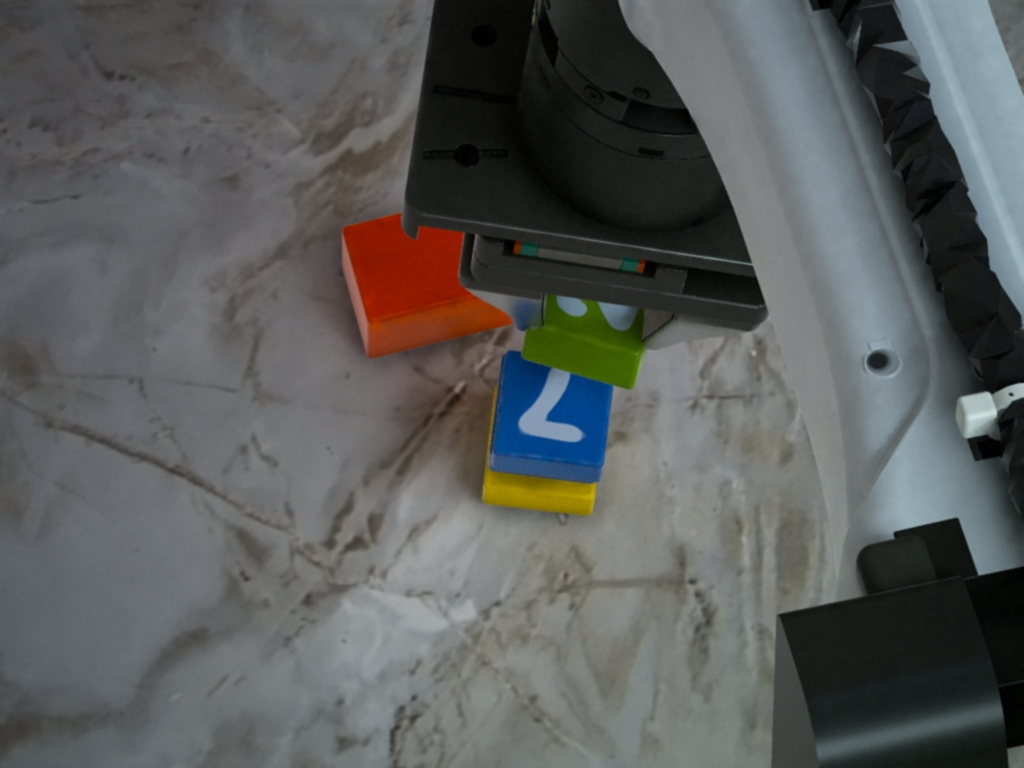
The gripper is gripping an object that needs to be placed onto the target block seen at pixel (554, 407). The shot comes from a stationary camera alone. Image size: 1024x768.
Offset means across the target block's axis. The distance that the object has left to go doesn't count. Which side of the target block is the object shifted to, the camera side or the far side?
The far side, 11.1 mm.
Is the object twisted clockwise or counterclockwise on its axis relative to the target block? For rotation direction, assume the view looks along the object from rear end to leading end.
Clockwise
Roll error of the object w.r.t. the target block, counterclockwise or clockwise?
Clockwise
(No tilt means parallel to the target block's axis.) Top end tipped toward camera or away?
away
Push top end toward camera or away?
toward
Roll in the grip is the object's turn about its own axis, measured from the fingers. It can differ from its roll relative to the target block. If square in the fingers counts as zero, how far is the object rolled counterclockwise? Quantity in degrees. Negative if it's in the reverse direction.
-10.6
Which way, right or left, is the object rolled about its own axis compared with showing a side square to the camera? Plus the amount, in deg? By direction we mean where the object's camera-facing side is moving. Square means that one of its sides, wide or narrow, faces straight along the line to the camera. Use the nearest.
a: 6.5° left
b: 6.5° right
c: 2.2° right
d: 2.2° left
a
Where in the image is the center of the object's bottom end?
(590, 336)
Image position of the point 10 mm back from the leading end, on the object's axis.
(596, 308)
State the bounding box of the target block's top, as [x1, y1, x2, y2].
[493, 348, 616, 466]
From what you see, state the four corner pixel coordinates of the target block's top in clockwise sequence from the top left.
(505, 348), (616, 361), (605, 466), (493, 453)
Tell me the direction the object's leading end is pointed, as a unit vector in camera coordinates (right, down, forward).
[-0.12, 0.66, 0.74]
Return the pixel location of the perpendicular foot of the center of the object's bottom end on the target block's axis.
(559, 374)
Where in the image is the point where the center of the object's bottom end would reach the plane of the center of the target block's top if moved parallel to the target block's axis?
(585, 369)
